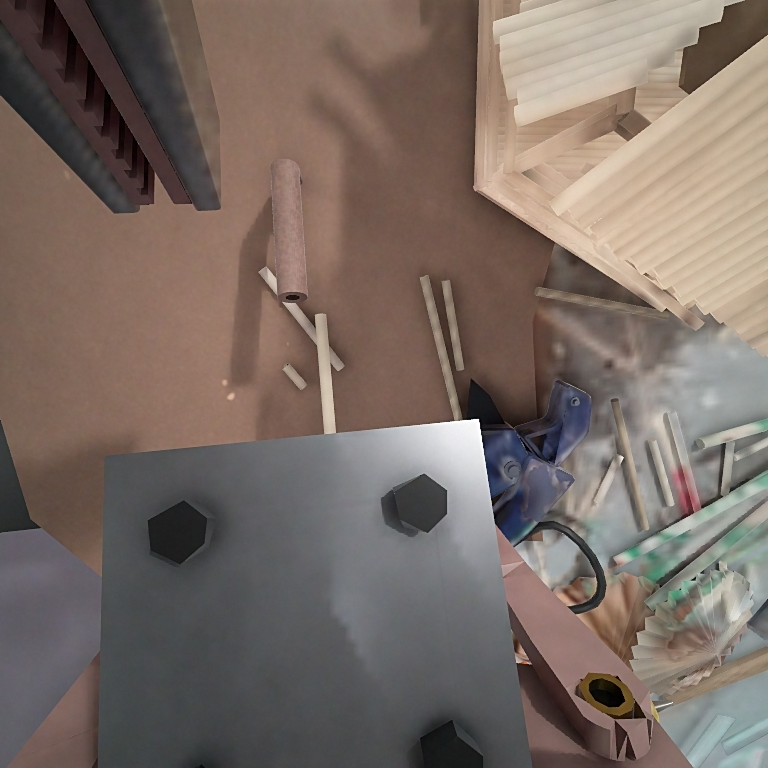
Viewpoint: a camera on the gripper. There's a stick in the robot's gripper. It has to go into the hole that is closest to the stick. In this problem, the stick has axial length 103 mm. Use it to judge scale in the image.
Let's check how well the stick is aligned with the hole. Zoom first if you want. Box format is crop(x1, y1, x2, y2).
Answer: crop(270, 260, 400, 390)
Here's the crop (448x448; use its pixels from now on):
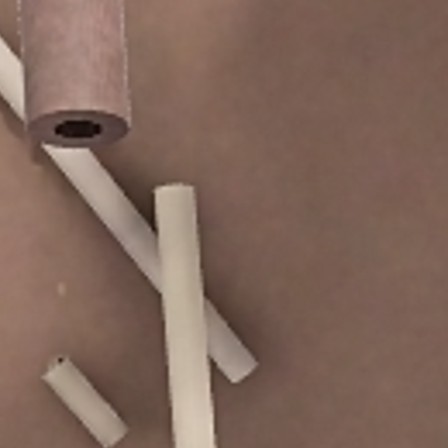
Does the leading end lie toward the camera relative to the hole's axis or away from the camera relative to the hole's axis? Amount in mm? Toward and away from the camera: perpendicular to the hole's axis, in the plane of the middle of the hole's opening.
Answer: 2.9 mm away
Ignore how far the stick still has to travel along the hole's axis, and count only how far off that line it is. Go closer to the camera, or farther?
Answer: Closer.
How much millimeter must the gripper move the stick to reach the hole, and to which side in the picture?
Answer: 9.8 mm to the left
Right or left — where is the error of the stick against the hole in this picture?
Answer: Right
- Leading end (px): (174,190)
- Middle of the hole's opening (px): (78,129)
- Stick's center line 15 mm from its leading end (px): (185,324)
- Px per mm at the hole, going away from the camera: 3.6
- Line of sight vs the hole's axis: 68°
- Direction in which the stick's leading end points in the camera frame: [-0.09, -0.99, 0.11]
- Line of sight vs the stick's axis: 74°
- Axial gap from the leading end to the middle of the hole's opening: 6.2 mm
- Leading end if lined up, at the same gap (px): (81,184)
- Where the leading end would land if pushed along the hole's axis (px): (170,136)
